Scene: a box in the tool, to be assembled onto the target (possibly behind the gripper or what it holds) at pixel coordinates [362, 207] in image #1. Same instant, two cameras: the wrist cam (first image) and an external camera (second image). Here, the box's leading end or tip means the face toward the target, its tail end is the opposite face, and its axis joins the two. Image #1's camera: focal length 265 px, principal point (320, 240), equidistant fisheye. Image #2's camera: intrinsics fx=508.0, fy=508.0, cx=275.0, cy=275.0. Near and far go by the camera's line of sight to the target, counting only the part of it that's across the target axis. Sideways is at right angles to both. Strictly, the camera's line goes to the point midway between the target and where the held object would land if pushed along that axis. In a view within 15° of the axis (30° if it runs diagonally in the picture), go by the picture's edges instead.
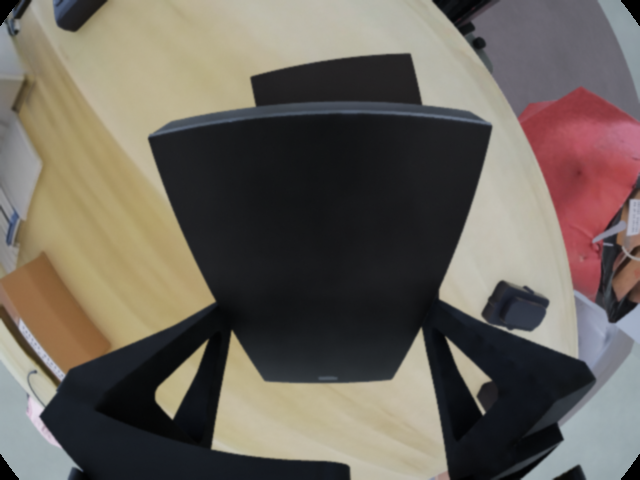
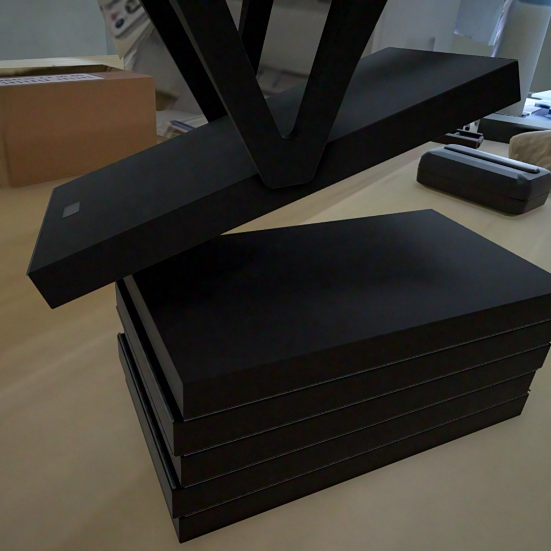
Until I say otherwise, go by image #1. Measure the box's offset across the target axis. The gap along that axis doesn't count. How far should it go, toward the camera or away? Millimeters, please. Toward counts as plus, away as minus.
+23.6 mm

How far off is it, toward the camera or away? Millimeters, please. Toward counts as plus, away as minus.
-23.6 mm

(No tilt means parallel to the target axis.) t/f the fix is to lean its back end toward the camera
true

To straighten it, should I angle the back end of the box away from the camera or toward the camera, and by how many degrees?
Toward the camera, 21 degrees

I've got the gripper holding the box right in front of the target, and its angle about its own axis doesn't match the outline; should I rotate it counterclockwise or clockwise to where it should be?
Rotate it 9° counterclockwise.

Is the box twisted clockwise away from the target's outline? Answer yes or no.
Yes

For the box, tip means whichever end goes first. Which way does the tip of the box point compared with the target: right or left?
Right

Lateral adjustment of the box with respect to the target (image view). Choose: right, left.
Right

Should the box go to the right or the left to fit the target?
It should go to the right.
